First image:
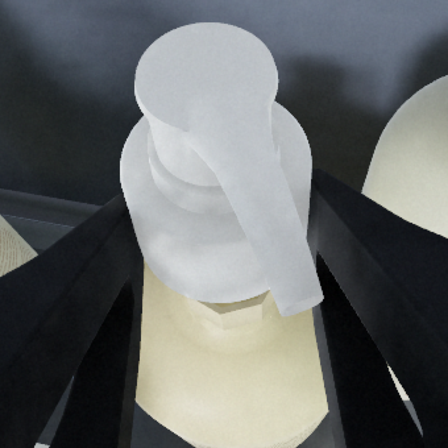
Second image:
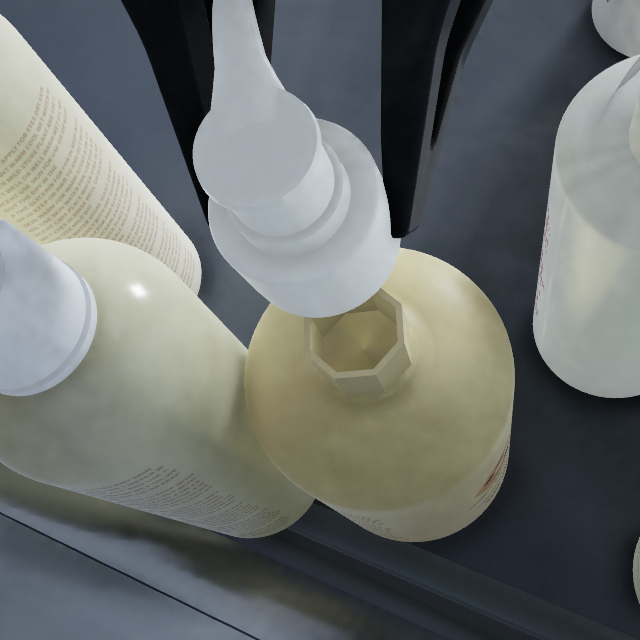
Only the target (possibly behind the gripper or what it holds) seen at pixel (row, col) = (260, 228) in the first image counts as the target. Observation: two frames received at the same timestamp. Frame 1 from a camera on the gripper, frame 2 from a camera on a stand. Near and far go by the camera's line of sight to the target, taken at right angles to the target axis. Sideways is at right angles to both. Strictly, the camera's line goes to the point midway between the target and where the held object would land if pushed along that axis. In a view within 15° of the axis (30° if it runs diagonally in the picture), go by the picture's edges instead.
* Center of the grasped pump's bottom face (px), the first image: (222, 221)
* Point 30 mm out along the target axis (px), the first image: (220, 210)
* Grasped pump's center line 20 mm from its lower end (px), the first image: (215, 158)
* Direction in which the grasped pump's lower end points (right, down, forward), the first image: [0.04, 0.56, 0.83]
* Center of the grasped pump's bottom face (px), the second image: (320, 239)
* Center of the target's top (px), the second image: (353, 328)
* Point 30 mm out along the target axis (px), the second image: (327, 276)
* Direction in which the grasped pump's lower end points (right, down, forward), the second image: [0.23, 0.22, 0.95]
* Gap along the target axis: 0.036 m
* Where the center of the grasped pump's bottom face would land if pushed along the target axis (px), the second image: (353, 308)
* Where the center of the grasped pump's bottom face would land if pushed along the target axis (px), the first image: (232, 280)

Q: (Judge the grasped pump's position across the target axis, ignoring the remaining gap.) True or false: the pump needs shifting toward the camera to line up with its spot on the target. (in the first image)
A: False

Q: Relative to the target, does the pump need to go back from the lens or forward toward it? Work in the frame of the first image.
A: Back from the lens, 5 mm.

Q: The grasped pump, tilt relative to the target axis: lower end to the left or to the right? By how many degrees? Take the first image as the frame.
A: Left, 1.4 degrees

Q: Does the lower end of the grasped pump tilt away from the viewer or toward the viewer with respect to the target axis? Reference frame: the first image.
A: Toward

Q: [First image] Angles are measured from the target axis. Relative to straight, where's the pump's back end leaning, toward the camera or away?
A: It's leaning away from the camera.
